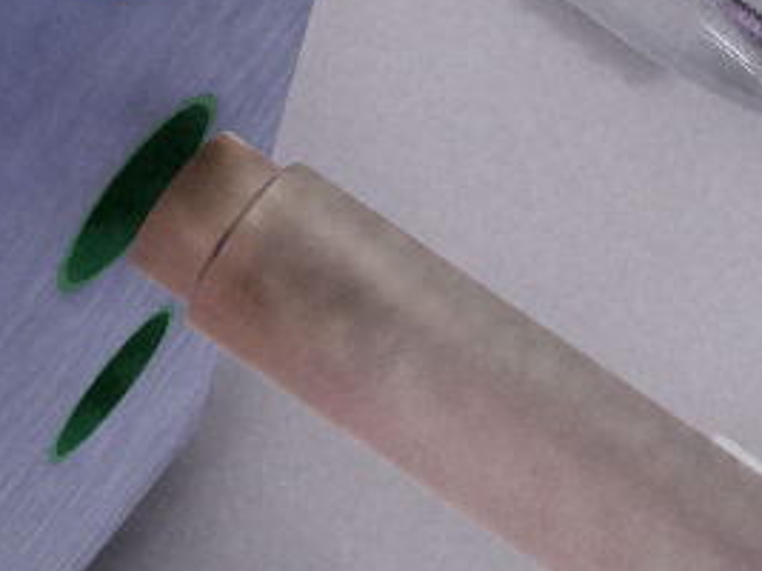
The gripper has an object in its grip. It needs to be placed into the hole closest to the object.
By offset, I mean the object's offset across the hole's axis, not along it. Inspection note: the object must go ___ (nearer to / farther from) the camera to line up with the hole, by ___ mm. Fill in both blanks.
Farther from, 2.7 mm
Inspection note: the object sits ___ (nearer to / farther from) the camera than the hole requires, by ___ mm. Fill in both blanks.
Nearer to, 2.7 mm
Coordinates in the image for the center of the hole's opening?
[140, 192]
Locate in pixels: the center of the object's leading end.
[180, 198]
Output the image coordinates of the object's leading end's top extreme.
[229, 131]
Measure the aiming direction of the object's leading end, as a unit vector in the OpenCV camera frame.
[-0.83, -0.55, 0.06]
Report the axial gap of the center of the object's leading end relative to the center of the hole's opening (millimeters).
2.7 mm
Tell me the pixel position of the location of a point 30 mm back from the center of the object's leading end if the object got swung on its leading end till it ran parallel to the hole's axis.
[618, 505]
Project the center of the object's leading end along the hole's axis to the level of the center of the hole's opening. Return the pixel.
[142, 171]
